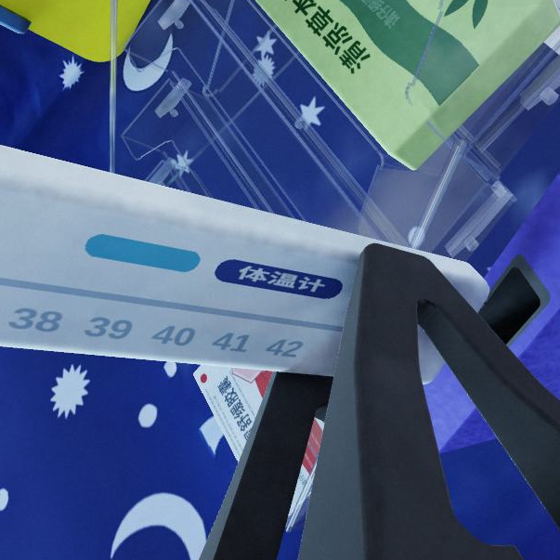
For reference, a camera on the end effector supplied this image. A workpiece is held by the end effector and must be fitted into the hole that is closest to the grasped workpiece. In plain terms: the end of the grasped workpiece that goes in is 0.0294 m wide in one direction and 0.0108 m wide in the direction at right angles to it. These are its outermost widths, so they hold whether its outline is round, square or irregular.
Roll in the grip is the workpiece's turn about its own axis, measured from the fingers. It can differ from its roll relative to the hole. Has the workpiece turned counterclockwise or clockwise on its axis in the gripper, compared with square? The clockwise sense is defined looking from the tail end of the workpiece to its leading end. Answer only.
counterclockwise
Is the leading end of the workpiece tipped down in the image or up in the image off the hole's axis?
down
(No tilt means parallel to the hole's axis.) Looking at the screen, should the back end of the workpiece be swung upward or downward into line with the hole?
downward
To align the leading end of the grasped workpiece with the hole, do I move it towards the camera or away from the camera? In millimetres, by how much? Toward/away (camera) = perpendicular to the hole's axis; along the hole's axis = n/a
towards, 1.9 mm
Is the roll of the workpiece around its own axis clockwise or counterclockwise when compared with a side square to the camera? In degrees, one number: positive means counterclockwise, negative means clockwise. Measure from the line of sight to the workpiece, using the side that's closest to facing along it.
-30
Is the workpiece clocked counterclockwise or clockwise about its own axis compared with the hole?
counterclockwise
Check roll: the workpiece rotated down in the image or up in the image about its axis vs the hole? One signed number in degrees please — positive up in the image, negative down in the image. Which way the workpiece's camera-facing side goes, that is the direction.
+16
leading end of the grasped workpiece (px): (456, 326)
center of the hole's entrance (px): (495, 325)
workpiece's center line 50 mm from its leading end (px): (249, 290)
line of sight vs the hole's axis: 47°
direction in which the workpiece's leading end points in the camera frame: [0.78, 0.23, 0.58]
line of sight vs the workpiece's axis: 50°
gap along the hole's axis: 10.3 mm
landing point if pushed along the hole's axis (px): (489, 322)
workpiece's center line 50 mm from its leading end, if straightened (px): (243, 351)
